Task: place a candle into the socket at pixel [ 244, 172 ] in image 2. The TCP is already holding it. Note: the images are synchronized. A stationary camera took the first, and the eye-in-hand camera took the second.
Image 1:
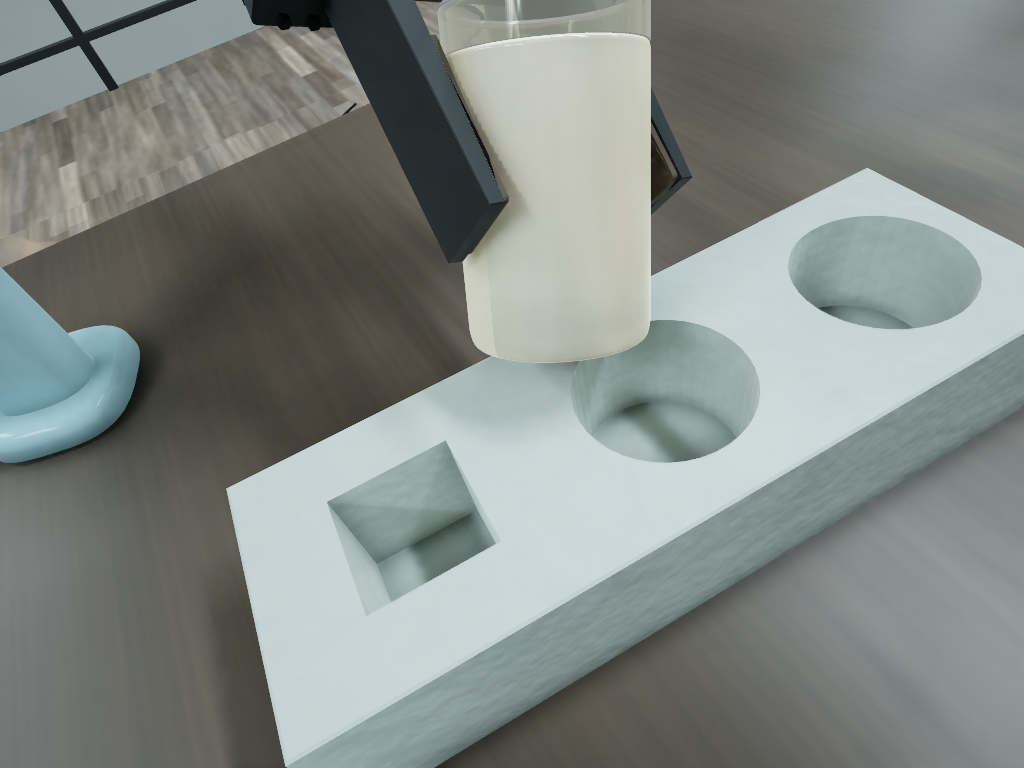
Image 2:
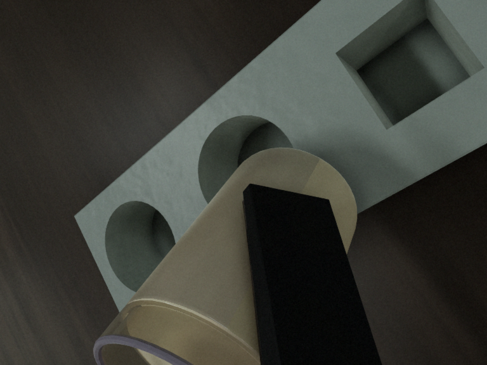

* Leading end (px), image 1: (559, 336)
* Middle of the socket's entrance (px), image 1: (662, 384)
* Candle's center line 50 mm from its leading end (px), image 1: (550, 149)
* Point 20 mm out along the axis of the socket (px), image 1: (661, 335)
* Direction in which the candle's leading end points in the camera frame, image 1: [0.08, 0.94, 0.34]
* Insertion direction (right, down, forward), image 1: [0.18, 0.64, 0.75]
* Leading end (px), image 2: (294, 200)
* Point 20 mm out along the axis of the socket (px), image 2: (222, 175)
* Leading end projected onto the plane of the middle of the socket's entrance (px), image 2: (303, 196)
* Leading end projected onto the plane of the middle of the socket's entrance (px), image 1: (564, 363)
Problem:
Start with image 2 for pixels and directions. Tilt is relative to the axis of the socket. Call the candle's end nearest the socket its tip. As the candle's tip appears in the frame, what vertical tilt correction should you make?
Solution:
Tip tilted down
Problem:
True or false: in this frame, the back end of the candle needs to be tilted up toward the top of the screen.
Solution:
True
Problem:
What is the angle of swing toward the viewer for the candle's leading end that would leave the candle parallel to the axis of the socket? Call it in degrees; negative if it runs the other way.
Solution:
-10
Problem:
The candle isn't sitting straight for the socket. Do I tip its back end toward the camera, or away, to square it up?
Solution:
Toward
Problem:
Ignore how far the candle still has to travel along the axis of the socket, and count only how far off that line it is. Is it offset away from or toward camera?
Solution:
Toward
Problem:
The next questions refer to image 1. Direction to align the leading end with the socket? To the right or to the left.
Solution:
Right
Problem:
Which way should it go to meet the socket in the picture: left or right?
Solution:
Right
